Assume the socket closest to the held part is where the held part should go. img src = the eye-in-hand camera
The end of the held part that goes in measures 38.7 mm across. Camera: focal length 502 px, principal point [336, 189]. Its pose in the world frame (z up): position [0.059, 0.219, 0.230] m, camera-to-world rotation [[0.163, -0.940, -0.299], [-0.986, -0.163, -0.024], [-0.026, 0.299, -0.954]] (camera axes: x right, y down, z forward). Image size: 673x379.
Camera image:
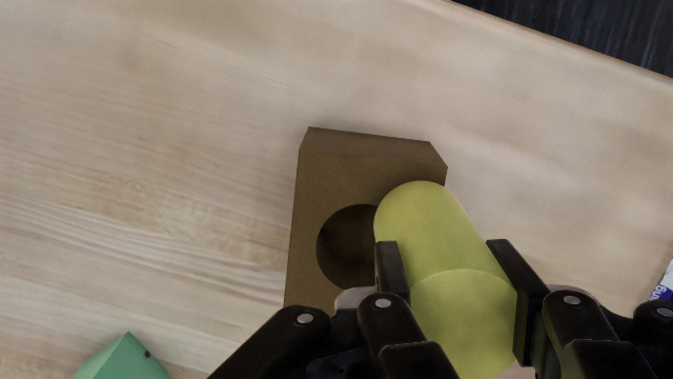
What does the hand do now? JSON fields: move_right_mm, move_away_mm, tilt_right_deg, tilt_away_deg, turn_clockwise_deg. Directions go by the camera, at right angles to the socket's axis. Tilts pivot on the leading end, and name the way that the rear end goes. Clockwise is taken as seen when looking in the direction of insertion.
{"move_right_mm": -24.8, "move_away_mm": 8.2, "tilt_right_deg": 0, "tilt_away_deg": -1, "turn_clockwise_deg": 0}

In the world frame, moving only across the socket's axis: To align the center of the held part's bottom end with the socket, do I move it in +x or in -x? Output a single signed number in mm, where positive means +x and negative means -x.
-16.7

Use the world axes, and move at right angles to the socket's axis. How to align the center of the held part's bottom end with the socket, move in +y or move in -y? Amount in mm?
+y, 20.1 mm

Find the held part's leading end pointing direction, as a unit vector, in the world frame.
[0.01, 0.01, -1.00]

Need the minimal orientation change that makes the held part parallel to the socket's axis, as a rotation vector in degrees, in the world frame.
[-1, 1, 0]

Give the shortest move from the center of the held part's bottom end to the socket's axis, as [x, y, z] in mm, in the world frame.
[-16.7, 20.1, 0.0]

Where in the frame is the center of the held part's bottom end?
[418, 224]

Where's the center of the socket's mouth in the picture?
[363, 250]

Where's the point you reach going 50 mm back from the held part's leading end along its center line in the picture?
[440, 284]

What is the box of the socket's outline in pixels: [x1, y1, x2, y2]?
[315, 203, 411, 293]

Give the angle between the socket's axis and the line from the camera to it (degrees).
24°

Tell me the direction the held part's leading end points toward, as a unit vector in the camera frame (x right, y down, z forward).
[0.02, -0.31, 0.95]

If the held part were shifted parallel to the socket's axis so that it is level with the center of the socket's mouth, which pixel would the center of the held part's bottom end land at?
[417, 221]

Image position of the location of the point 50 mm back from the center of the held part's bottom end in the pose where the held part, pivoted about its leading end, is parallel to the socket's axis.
[438, 282]

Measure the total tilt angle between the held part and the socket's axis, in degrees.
1°
